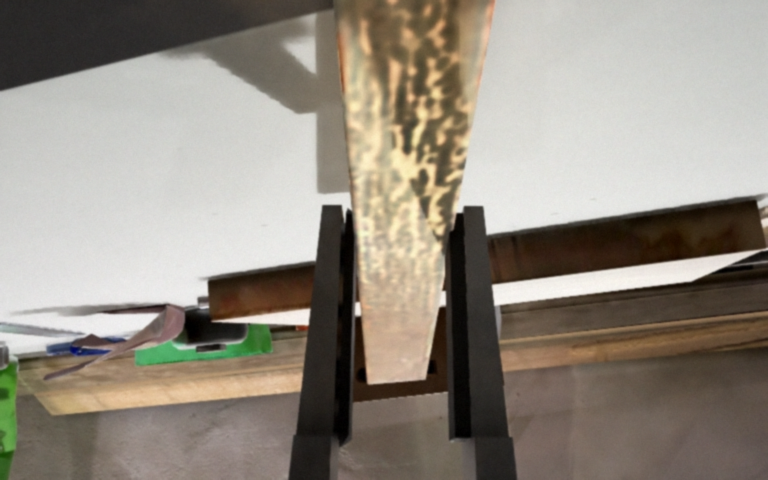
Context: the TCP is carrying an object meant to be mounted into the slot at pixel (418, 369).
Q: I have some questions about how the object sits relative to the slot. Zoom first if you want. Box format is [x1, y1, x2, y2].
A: [270, 270, 480, 480]
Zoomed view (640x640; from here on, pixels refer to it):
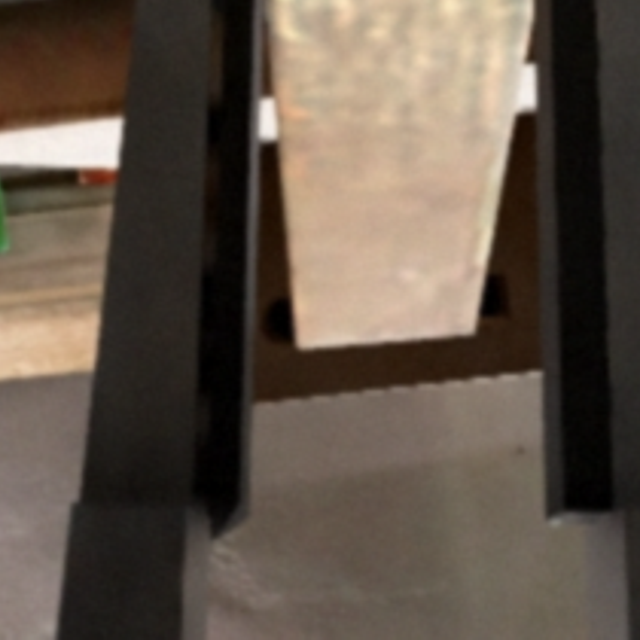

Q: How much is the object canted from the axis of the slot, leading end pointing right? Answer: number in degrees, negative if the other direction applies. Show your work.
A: Leading end at [383, 319]
50 mm back along its center line: [391, 157]
If it were straight, that would be at [387, 338]
The difference has a component of 4.8 px right
At about 11.05 px/mm, that's 4.8 / 11.05 = 0.4 mm
Its back end leans asin(0.4 / 50) = 0° that way
Final answer: 0

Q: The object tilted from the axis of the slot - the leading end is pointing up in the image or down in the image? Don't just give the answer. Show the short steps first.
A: Leading end at [383, 319]
50 mm back along its center line: [391, 157]
If it were straight, that would be at [387, 338]
The difference has a component of 181.5 px up in the image
At about 11.21 px/mm, that's 181.5 / 11.21 = 16.2 mm
Its back end leans asin(16.2 / 50) = 19° that way, so its leading end points down in the image
Final answer: Down

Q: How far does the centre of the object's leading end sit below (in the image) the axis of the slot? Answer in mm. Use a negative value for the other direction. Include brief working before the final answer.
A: Leading end at [383, 319], slot at [452, 303]
Gap along the axis ≈ 226.2 mm
Pushed straight in, it lands at [377, 285]
Its miss has a component of 18.1 px up in the image
Scale that way ≈ 4.49 px/mm
Offset = 18.1 / 4.49 = 4.0 mm
Final answer: -4.0

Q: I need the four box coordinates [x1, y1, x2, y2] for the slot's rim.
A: [394, 273, 511, 333]

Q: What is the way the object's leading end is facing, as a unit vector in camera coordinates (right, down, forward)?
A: [0.00, 0.48, 0.88]

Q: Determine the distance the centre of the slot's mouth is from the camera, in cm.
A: 45.6 cm
